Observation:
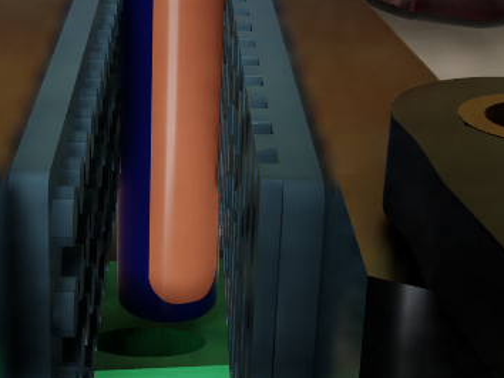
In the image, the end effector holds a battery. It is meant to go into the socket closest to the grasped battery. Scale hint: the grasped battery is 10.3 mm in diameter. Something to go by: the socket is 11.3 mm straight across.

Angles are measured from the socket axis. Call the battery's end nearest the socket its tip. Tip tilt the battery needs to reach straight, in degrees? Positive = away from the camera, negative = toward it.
-15°

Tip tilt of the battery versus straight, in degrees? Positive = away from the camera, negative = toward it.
+15°

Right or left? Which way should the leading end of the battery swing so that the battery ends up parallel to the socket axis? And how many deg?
1° right

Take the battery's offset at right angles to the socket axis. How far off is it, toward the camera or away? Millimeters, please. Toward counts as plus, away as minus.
-7 mm
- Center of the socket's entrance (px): (147, 341)
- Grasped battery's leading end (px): (166, 301)
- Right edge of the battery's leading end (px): (217, 302)
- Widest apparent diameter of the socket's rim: 116 px
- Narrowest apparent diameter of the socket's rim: 30 px
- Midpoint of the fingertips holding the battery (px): (172, 64)
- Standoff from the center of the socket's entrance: 0.003 m
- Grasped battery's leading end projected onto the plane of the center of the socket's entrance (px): (166, 325)
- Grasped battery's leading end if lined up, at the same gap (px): (147, 316)
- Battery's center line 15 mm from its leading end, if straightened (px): (167, 155)
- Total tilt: 15°
